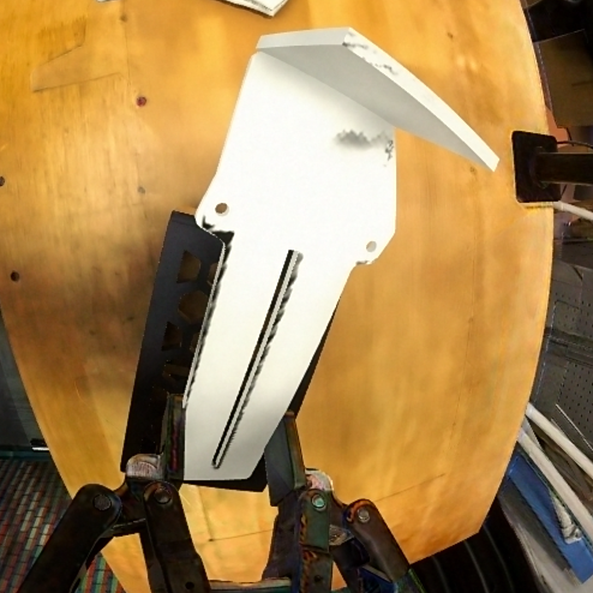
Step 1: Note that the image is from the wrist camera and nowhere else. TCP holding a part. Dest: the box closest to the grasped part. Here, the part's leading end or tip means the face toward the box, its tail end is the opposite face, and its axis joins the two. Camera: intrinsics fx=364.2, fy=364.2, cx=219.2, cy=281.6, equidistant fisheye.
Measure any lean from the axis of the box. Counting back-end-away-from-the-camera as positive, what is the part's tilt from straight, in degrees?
14 degrees

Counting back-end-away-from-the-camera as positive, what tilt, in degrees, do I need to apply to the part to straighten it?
-14 degrees

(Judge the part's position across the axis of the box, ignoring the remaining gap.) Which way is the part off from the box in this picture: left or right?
right

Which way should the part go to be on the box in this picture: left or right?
left

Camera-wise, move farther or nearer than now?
Farther

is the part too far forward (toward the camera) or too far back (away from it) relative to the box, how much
too far forward, 31.1 mm

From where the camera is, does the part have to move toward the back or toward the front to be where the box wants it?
back
